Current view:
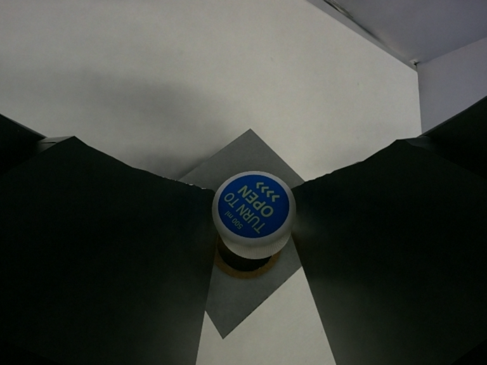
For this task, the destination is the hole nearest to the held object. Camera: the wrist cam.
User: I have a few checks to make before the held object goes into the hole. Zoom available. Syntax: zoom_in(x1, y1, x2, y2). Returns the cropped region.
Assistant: zoom_in(170, 140, 330, 300)
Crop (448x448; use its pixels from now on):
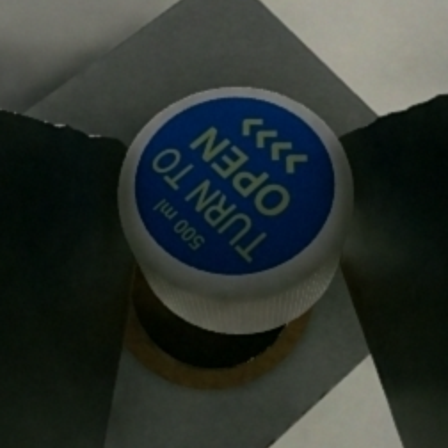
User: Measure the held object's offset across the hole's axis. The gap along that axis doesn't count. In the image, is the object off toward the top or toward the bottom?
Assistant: Top
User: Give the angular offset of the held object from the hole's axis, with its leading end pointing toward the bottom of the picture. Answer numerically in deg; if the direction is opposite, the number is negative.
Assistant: 13
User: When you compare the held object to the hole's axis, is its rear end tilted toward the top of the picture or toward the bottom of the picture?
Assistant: up
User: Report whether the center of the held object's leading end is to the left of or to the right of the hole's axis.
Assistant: right
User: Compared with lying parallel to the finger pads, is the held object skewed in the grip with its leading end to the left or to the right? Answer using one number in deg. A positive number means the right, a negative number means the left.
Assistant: 1
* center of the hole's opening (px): (208, 272)
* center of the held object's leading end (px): (237, 228)
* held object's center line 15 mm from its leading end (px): (233, 180)
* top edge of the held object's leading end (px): (236, 141)
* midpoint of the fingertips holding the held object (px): (226, 130)
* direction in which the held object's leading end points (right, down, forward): [0.08, 0.56, 0.82]
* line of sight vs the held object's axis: 23°
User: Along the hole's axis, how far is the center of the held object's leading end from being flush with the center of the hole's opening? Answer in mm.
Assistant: Unclear when looking along the axis: probably 17 to 29 mm. A look from the side would help.
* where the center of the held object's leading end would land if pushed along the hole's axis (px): (241, 251)
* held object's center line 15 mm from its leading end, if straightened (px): (233, 205)
